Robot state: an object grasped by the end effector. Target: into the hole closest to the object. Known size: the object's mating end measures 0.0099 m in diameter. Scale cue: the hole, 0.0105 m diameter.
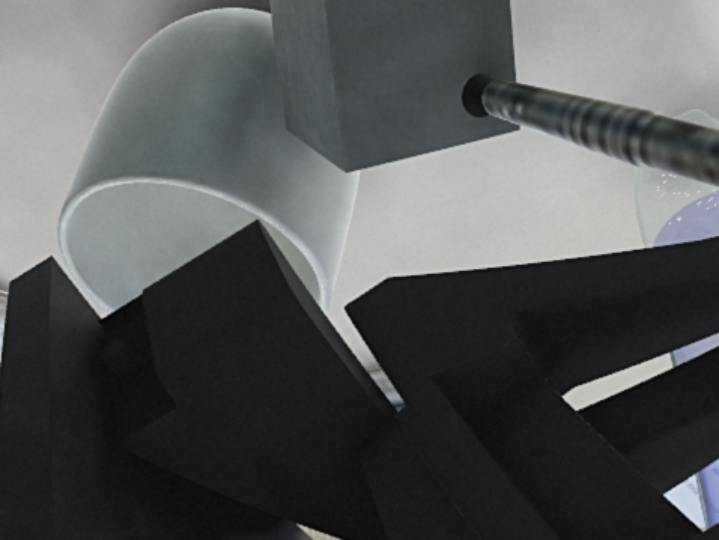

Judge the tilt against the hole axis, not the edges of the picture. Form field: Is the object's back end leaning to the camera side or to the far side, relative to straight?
The back end leans 5° to the far side.
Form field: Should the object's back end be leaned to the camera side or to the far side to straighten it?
The back end should be leaned 5° to the camera side.
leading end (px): (493, 96)
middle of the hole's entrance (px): (481, 95)
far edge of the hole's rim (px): (499, 101)
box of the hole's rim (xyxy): [461, 72, 500, 117]
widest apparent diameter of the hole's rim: 45 px
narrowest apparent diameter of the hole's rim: 38 px
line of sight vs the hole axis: 32°
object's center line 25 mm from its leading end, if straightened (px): (557, 115)
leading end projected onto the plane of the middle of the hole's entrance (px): (482, 92)
